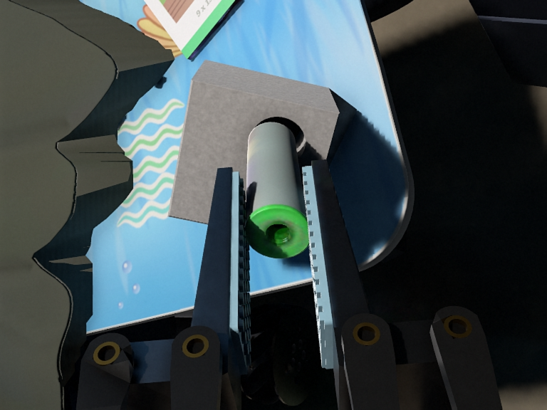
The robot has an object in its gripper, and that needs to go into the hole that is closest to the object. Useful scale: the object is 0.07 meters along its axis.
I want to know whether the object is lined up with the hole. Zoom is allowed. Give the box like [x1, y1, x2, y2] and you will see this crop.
[170, 60, 360, 250]
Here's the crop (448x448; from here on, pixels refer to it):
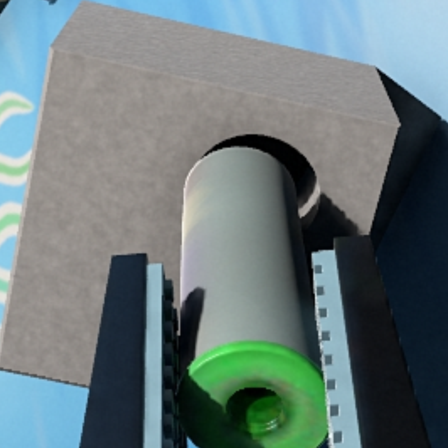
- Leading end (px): (239, 190)
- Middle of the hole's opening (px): (255, 193)
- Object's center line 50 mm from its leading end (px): (246, 339)
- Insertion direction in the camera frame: [0.00, -0.38, 0.92]
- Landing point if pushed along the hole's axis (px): (240, 184)
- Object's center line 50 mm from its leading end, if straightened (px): (239, 292)
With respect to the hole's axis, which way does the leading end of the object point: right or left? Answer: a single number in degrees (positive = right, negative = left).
-1.0
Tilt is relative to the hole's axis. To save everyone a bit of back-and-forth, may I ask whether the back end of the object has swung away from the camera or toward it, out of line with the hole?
Away
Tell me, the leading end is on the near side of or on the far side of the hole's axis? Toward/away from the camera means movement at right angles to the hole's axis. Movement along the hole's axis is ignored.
Near side
